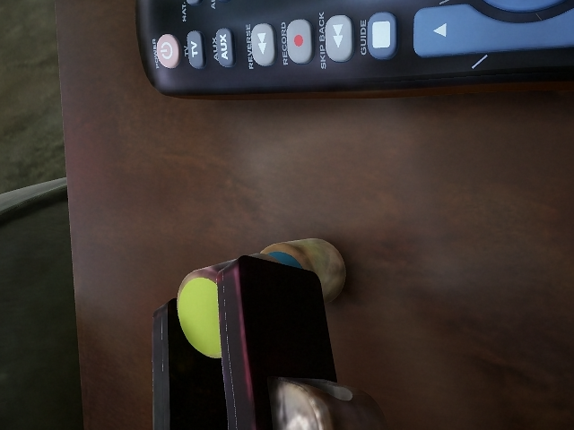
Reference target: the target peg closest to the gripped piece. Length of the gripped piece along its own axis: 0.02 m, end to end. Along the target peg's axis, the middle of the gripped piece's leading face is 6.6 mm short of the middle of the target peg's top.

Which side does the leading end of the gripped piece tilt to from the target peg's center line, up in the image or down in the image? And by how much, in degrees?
Up, 3°
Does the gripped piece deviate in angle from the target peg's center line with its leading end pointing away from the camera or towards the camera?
Towards
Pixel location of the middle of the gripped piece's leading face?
(266, 291)
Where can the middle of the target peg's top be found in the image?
(280, 280)
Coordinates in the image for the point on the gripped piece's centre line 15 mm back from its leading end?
(219, 309)
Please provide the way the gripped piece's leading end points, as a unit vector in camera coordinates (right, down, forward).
[0.62, -0.13, 0.77]
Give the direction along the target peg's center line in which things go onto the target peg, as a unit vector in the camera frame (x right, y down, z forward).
[0.51, -0.03, 0.86]
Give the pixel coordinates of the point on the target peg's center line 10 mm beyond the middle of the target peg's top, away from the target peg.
(257, 286)
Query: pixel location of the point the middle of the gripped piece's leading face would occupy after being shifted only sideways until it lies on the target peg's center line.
(265, 284)
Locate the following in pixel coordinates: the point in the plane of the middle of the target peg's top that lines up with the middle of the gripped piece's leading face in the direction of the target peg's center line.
(281, 287)
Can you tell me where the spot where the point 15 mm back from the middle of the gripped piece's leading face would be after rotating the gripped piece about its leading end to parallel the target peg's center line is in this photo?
(226, 303)
